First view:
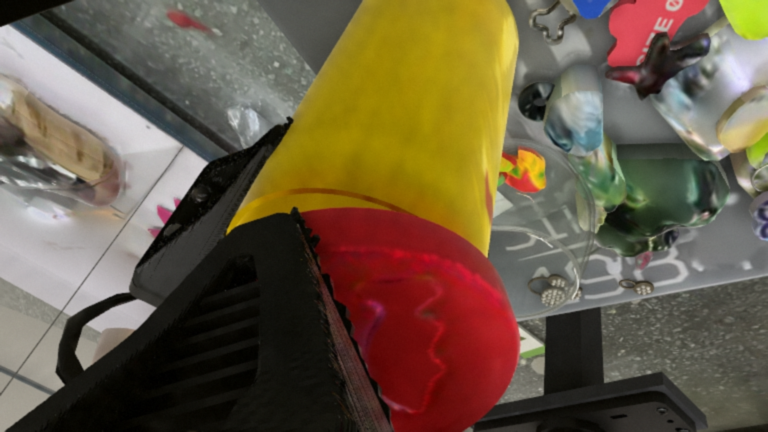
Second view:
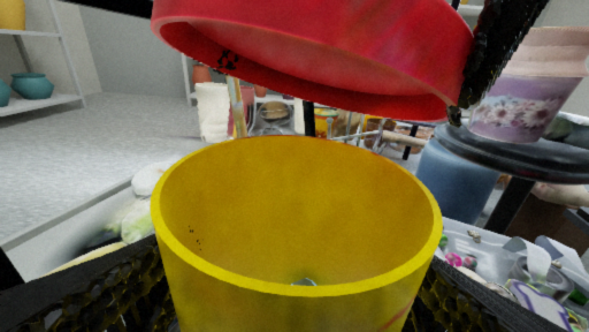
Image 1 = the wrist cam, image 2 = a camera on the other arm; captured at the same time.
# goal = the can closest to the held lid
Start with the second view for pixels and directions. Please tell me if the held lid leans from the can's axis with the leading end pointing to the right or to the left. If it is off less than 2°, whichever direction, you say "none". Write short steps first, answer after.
Leading end at (305, 86)
10 mm back along its center line: (313, 55)
If it were straight, that would be at (307, 52)
The difference has a component of 5.8 px to the right
At about 3.16 px/mm, that's 5.8 / 3.16 = 1.8 mm
Its tail end leans asin(1.8 / 10) = 10° that way, so its leading end points to the left
Answer: Left

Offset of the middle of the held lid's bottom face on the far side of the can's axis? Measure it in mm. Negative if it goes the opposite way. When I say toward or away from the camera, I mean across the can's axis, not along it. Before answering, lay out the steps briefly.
The second view: leading end at (305, 86), can at (298, 176)
The first view: leading end at (347, 336), can at (349, 284)
Let g be the gap along the axis, d the offset away from the second view's camera, and s the offset to the right in the second view
s ≈ -0.2 mm
In the second view it looks 29.5 mm out along the axis: 0.88 g + 0.47 d = 29.5
In the first view it looks 13.5 mm out along the axis: 0.82 g - 0.54 d + 0.16 s = 13.5
Solving: g = 25.9 mm, d = 14.3 mm
Answer: 14.3

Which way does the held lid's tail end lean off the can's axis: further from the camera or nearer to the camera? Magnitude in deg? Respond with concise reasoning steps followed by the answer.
If it were straight, the held lid would be seen about 83° from end-on
It's seen about 98° from end-on
Its tail end leans 98 - 83 = 15° further from the camera, so its leading end points nearer to the camera
Answer: Further, 15°
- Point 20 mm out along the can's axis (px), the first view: (332, 338)
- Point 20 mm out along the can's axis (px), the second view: (303, 114)
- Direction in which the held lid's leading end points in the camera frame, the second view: [-0.26, 0.95, 0.18]
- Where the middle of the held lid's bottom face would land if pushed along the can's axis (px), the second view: (299, 158)
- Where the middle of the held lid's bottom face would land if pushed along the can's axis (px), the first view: (369, 263)
